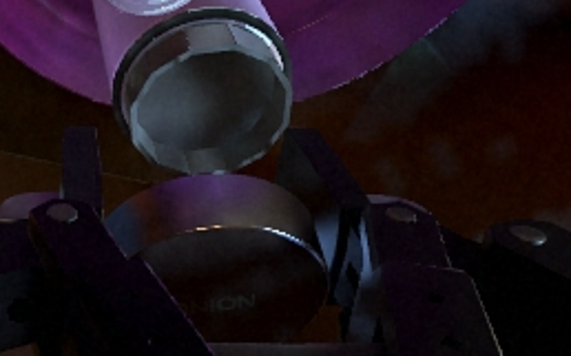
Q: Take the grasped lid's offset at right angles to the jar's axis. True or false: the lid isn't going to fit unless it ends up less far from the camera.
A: True
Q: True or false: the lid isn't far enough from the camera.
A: False
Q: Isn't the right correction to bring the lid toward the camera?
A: Yes
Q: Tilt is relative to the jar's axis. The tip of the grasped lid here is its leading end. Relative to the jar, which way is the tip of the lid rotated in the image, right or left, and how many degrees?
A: Right, 4 degrees
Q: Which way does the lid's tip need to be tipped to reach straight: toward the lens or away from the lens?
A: Away from the lens, by 4°.
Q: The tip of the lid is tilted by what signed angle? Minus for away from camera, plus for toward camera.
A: +4°
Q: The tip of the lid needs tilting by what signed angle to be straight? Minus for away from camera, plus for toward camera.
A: -4°
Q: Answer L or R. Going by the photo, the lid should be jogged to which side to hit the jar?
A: R
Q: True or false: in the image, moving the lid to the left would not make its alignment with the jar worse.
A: False
